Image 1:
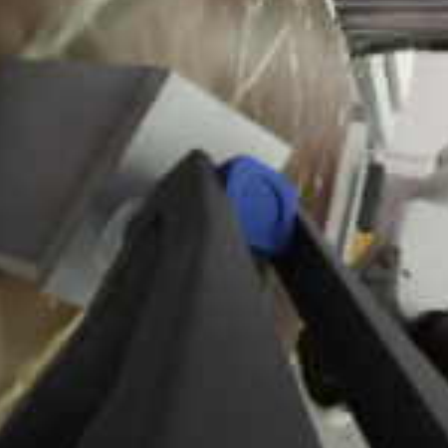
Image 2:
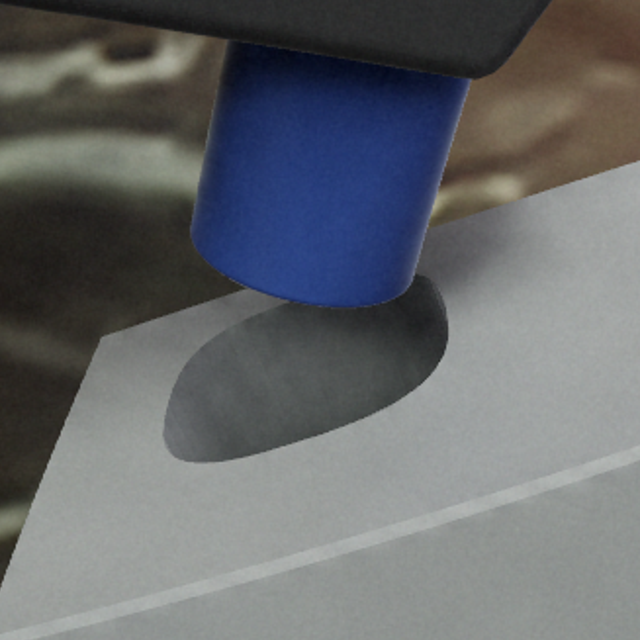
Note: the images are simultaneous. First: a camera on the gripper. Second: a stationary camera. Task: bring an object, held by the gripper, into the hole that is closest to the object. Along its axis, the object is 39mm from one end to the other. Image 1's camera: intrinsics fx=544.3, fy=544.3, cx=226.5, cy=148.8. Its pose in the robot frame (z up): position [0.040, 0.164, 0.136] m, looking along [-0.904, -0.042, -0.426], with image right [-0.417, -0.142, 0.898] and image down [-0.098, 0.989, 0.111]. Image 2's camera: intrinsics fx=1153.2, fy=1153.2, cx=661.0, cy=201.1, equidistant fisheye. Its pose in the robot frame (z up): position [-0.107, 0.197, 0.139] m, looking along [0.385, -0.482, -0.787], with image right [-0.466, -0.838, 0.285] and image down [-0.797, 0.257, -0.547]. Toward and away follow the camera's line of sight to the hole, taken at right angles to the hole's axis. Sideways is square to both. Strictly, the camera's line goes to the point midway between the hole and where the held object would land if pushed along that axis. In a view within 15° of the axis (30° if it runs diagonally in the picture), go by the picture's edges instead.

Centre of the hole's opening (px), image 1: x=145, y=243
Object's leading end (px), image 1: x=153, y=242
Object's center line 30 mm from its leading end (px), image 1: x=230, y=214
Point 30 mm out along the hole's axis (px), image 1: x=180, y=296
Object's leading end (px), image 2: x=301, y=253
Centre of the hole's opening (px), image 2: x=303, y=360
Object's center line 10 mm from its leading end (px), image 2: x=332, y=117
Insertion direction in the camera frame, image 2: [0.24, 0.88, 0.40]
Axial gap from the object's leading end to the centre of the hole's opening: 7.2 mm
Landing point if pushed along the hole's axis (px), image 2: x=338, y=340
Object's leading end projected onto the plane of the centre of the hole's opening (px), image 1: x=146, y=232
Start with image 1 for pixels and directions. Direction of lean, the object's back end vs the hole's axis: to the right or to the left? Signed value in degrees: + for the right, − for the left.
18
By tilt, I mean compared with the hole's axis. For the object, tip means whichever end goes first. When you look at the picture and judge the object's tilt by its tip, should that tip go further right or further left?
The tip should go further right.
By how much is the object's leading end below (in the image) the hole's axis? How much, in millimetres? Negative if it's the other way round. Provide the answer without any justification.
-2.9
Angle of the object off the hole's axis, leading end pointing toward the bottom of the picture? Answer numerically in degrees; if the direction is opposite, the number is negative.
26
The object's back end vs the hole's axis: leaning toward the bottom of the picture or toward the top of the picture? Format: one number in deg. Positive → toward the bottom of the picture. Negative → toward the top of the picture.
-26
